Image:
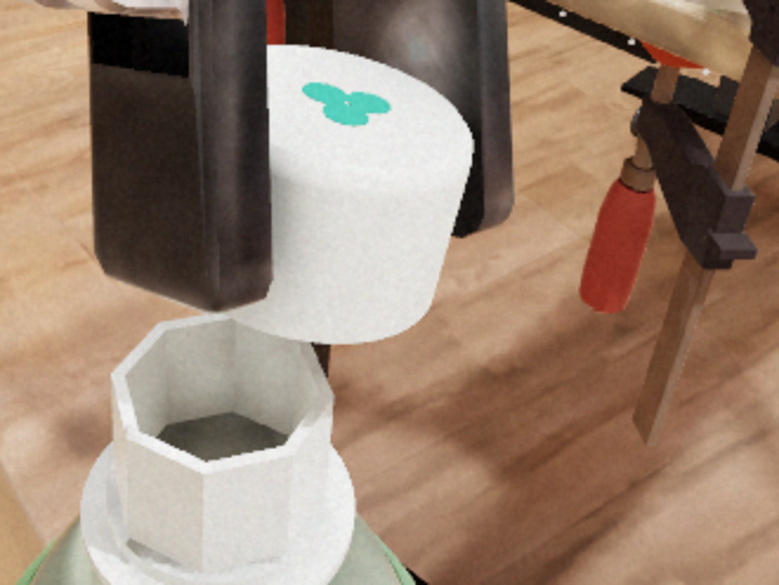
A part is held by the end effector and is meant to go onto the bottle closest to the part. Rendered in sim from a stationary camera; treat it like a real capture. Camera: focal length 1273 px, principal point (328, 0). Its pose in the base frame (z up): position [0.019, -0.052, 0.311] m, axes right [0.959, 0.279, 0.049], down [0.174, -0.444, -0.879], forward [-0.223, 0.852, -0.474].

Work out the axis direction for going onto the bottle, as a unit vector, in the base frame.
[0.00, 0.00, -1.00]

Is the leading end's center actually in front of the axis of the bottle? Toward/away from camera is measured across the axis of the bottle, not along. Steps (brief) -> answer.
Leading end at (299, 257), bottle at (222, 384)
Gap along the axis ≈ 14.4 mm
Pushed straight on, it lands at (294, 356)
Its miss has a component of 28.7 px away from the viewer
Scale that way ≈ 6.52 px/mm
Offset = 28.7 / 6.52 = 4.4 mm
Answer: no

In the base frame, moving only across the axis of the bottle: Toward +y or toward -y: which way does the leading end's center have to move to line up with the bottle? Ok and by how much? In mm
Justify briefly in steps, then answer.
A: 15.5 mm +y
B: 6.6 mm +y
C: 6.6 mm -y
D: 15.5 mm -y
Move to the right ≈ -7.9 mm, along [0.95, 0.30, 0.00]
Move away from the viewer ≈ -4.4 mm, along [-0.30, 0.95, 0.00]
y: -7.9 × 0.3 + -4.4 × 0.95 = -6.6 mm
Answer: C

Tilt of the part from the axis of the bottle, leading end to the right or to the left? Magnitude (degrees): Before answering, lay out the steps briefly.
Leading end at (299, 257)
10 mm back along its center line: (318, 177)
If it were straight, that would be at (303, 182)
The difference has a component of 15.9 px to the right
At about 9.49 px/mm, that's 15.9 / 9.49 = 1.7 mm
Its tail end leans asin(1.7 / 10) = 10° that way, so its leading end points to the left
Answer: left, 10°

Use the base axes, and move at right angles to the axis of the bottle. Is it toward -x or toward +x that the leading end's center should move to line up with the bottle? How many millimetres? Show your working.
Move to the right ≈ -7.9 mm, along [0.95, 0.30, 0.00]
Move away from the viewer ≈ -4.4 mm, along [-0.30, 0.95, 0.00]
x: -7.9 × 0.95 + -4.4 × -0.3 = -6.2 mm
Answer: -x, 6.2 mm

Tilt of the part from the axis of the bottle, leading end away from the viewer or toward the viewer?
toward

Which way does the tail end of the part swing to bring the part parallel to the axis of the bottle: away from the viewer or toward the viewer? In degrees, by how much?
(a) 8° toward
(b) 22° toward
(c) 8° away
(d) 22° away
a
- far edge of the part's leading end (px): (295, 189)
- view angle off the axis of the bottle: 45°
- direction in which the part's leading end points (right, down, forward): [-0.21, 0.92, 0.34]
